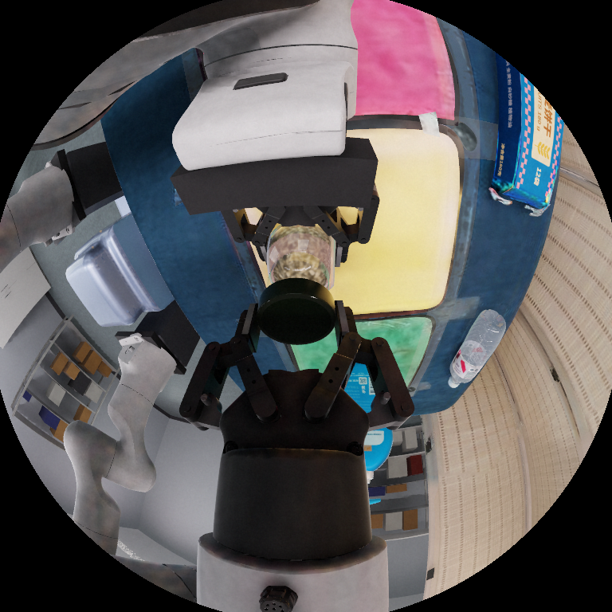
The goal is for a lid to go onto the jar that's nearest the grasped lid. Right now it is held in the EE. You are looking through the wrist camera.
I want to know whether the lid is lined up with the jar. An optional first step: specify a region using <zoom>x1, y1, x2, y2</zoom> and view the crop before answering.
<zoom>230, 210, 370, 350</zoom>
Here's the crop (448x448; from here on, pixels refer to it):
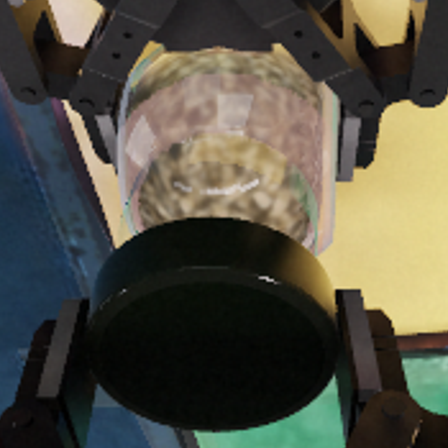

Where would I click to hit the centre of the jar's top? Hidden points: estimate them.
x=220, y=227

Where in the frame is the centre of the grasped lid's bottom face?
x=213, y=310

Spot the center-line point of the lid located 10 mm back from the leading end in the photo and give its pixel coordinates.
x=212, y=338

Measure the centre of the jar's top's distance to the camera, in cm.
21.7 cm

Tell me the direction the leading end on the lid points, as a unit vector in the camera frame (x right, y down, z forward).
[-0.01, -0.72, 0.69]

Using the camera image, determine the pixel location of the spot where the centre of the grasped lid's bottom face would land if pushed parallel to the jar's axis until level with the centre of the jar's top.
x=228, y=227

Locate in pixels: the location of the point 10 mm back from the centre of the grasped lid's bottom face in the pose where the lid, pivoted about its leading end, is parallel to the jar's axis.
x=208, y=336

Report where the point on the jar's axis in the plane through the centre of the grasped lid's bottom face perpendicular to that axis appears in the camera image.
x=204, y=309

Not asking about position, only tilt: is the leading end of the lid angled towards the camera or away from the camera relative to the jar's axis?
Towards

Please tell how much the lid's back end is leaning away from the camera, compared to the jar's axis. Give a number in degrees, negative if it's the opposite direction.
4

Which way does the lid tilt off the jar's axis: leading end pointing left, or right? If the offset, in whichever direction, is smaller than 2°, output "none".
Left

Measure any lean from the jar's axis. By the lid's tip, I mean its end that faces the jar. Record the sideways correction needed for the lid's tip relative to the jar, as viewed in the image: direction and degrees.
Right, 6°

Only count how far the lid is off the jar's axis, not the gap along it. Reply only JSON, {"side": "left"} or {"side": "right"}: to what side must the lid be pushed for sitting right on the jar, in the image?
{"side": "left"}

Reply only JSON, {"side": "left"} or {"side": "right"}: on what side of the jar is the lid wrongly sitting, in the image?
{"side": "right"}
